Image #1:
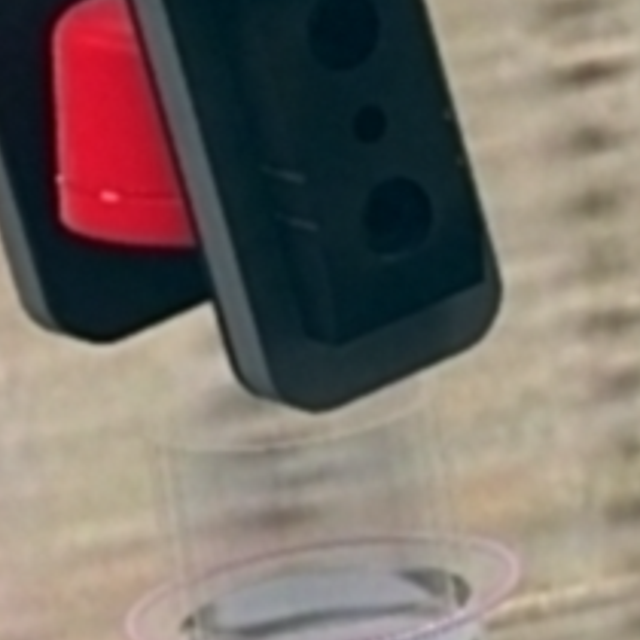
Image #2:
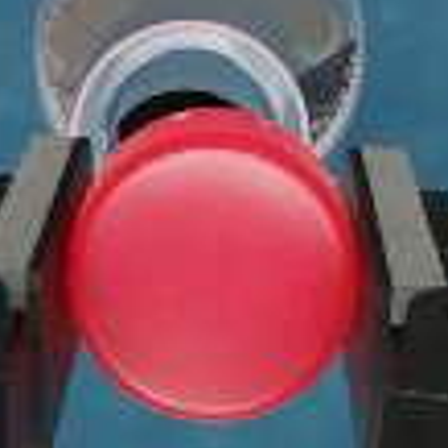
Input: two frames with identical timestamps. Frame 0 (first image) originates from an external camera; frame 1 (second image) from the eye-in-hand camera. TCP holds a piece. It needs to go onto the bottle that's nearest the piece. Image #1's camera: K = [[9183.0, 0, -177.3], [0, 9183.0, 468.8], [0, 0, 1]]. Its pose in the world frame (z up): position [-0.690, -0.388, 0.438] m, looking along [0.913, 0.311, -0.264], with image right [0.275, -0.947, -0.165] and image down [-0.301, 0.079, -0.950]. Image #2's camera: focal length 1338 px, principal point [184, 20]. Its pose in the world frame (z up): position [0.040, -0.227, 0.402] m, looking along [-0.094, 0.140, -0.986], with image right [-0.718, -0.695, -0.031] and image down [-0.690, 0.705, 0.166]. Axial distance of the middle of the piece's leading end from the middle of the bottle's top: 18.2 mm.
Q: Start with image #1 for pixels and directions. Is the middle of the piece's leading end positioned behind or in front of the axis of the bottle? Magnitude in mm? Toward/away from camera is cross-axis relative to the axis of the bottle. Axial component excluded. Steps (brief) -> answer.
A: Image #1: leading end at [250, 206], bottle at [292, 404]
Image #2: leading end at [213, 243], bottle at [186, 173]
Let g be the gap along the axis, d the offset away from image #1's camera, and s the offset to the right in image #1
s ≈ -0.8 mm
In image #1 it looks 16.4 mm out along the axis: 0.96 g + 0.26 d = 16.4
In image #2 it looks 3.8 mm across the axis (right is positive): -0.92 d + 0.38 s = 3.8
Solving: g = 18.3 mm, d = -4.5 mm
Answer: 4.5 mm in front
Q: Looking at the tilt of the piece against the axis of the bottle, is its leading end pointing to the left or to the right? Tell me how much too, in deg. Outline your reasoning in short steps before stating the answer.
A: Leading end at [250, 206]
10 mm back along its center line: [242, 85]
If it were straight, that would be at [231, 87]
The difference has a component of 11.2 px to the right
At about 12.39 px/mm, that's 11.2 / 12.39 = 0.9 mm
Its tail end leans asin(0.9 / 10) = 5° that way, so its leading end points to the left
Answer: 5° left
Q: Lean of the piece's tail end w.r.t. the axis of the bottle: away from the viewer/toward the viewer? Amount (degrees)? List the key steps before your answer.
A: Leading end at [250, 206]
10 mm back along its center line: [242, 85]
If it were straight, that would be at [231, 87]
The difference has a component of 1.3 px away from the viewer
At about 2.86 px/mm, that's 1.3 / 2.86 = 0.5 mm
Its tail end leans asin(0.5 / 10) = 3° that way, so its leading end points toward the viewer
Answer: 3° away
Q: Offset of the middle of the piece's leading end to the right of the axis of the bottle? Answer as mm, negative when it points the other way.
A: -0.8
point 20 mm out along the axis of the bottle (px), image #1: [254, 170]
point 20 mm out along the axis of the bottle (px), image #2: [181, 223]
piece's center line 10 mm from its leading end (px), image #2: [212, 265]
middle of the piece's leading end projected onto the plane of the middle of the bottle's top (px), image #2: [214, 195]
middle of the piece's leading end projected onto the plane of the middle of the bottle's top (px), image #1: [284, 420]
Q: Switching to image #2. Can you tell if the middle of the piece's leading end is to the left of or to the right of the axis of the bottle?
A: right
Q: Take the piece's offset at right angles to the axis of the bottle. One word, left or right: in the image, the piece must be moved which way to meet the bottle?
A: left
